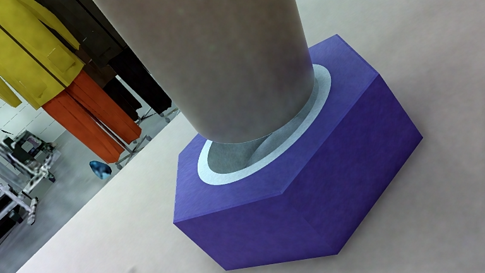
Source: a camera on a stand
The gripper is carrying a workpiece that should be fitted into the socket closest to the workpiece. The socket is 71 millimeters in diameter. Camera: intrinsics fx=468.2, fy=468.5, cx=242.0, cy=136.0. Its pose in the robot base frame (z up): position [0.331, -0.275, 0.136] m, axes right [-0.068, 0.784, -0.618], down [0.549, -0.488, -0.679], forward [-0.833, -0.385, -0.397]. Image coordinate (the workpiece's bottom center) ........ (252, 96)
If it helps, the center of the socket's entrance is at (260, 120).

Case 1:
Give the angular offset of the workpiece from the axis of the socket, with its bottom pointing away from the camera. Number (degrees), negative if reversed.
18
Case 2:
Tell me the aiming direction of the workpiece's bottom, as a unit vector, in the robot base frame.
[-0.21, -0.28, -0.94]
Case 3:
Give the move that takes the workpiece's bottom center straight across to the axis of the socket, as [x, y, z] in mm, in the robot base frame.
[4.3, -3.9, 0.0]
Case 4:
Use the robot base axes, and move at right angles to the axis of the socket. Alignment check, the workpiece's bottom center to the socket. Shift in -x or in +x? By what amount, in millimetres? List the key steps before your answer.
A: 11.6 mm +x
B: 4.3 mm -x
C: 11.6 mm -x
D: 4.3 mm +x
Move right ≈ -5.1 mm, along [-0.36, 0.93, 0.00]
Move away from the camera ≈ -2.6 mm, along [-0.93, -0.36, 0.00]
x: -5.1 × -0.36 + -2.6 × -0.93 = 4.3 mm
Answer: D
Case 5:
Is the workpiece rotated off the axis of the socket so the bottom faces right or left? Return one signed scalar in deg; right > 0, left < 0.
-11
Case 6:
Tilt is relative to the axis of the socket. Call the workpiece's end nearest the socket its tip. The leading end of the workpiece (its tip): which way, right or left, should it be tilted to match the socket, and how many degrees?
Right, 11°
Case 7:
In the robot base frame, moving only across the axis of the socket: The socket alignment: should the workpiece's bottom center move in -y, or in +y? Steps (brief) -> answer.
Move right ≈ -5.1 mm, along [-0.36, 0.93, 0.00]
Move away from the camera ≈ -2.6 mm, along [-0.93, -0.36, 0.00]
y: -5.1 × 0.93 + -2.6 × -0.36 = -3.8 mm
Answer: -y
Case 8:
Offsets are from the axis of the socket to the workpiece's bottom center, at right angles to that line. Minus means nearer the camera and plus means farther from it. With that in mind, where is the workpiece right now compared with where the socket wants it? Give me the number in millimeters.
+2.6 mm
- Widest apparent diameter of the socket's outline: 140 px
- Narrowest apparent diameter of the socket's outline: 56 px
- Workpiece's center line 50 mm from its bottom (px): (211, 14)
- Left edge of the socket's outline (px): (208, 165)
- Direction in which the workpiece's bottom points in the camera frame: [0.37, 0.66, 0.66]
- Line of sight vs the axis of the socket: 67 deg
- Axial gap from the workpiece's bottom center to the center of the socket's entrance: 12.3 mm
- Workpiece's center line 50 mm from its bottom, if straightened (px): (186, 19)
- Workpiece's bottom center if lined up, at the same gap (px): (245, 104)
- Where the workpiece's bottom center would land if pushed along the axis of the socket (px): (266, 112)
